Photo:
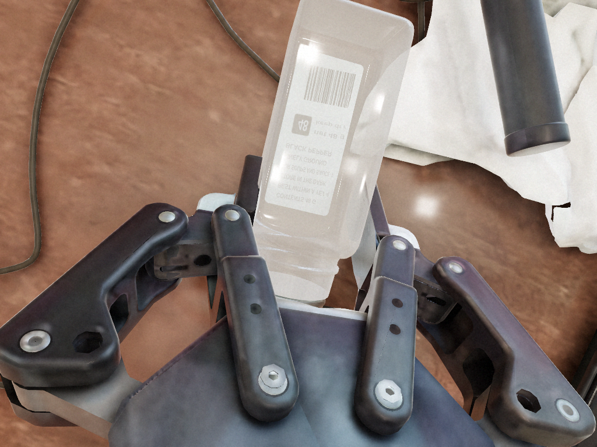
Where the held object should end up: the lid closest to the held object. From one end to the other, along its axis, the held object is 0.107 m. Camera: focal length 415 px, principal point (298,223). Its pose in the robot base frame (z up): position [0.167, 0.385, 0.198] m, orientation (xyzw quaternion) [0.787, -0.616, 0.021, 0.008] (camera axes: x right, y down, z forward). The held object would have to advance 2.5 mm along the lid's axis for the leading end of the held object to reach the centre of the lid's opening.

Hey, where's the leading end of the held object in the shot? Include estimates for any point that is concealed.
(285,285)
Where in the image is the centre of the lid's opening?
(273,287)
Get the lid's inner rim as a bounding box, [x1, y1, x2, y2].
[224, 273, 322, 301]
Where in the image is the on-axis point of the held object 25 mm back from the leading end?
(300,226)
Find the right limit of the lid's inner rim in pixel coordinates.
(322,299)
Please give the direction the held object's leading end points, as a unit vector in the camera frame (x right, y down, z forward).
[-0.23, 0.97, 0.09]
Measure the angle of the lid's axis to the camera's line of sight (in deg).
82
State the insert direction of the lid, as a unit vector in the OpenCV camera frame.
[-0.24, 0.97, -0.01]
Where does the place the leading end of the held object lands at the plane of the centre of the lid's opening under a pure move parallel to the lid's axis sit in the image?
(284,291)
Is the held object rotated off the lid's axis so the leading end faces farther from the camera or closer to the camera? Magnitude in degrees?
6° farther
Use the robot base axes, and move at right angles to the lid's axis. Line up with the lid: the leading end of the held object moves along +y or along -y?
+y
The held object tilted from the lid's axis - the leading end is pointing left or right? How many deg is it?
0°
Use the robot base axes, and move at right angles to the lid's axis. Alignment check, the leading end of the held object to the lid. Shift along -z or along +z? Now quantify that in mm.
Can't tell exactly from this view: somewhere between 10.0 mm -z and 2.0 mm +z. A closer look or another angle would help.
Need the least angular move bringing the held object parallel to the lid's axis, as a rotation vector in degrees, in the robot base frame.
[0, 6, -1]
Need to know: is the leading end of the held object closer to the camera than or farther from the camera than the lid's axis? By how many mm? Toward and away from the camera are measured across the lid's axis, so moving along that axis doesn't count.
Can't tell exactly from this view: somewhere between 9.0 mm closer and 4.0 mm farther. A closer look or another angle would help.
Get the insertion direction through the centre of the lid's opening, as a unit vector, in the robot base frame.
[-1.00, 0.00, -0.01]
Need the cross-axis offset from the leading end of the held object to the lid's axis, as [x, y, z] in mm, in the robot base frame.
[0.0, 4.7, -3.4]
